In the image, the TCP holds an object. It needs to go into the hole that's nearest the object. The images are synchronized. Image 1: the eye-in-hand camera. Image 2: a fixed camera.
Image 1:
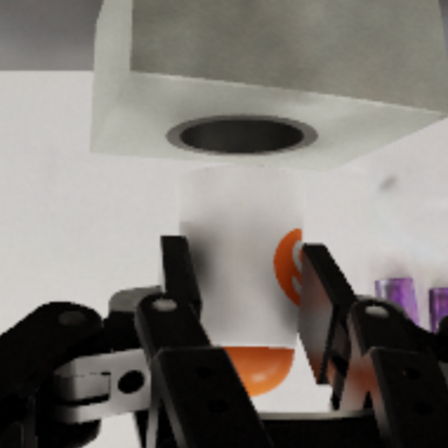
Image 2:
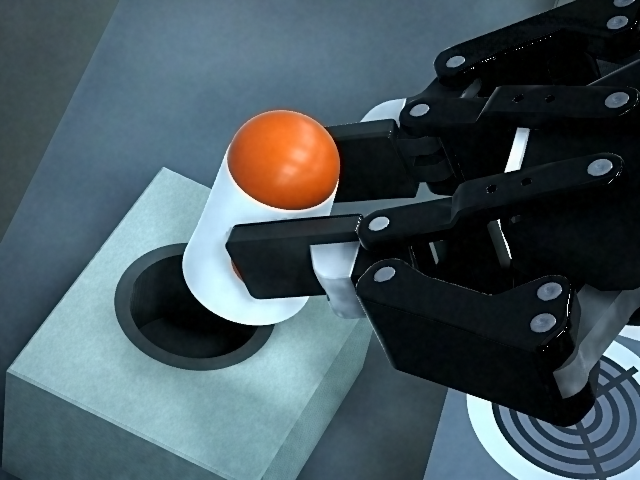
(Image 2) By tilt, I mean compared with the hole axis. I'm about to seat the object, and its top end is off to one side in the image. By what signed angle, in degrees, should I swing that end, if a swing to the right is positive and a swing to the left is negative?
-5°

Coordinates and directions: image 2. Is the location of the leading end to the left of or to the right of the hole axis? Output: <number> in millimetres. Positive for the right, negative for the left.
12.6
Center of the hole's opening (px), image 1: [241, 137]
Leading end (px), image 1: [241, 185]
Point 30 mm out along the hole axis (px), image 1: [242, 237]
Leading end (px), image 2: [247, 272]
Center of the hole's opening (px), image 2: [195, 305]
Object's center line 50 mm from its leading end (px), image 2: [287, 152]
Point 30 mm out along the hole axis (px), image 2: [206, 236]
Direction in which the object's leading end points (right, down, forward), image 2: [-0.23, 0.63, 0.74]
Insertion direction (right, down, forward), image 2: [-0.15, 0.64, 0.75]
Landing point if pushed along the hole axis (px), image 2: [240, 311]
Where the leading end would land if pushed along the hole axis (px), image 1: [240, 125]
